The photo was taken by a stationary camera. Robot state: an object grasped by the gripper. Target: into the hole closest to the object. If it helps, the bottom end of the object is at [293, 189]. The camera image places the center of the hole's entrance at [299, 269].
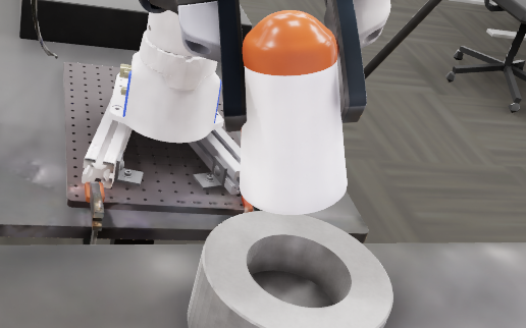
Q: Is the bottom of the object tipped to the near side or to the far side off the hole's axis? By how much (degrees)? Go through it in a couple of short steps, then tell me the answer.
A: If it were straight, the object would be seen about 58° from end-on
It's seen about 60° from end-on
Its tail end leans 60 - 58 = 2° to the far side, so its bottom points to the near side
Answer: 2° to the near side

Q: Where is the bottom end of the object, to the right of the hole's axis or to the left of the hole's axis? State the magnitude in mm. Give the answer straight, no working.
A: 10.2 mm left

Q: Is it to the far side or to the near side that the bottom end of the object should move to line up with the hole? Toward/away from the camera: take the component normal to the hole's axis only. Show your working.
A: Bottom at [293, 189], hole at [299, 269]
Gap along the axis ≈ 22.3 mm
Pushed straight in, it lands at [277, 240]
Its miss has a component of 20.0 px to the far side
Scale that way ≈ 1.76 px/mm
Offset = 20.0 / 1.76 = 11.4 mm
Answer: Near side
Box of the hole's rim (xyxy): [246, 234, 351, 307]
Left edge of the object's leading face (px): [241, 185]
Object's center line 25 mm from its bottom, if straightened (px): [313, 125]
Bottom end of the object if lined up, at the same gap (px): [317, 217]
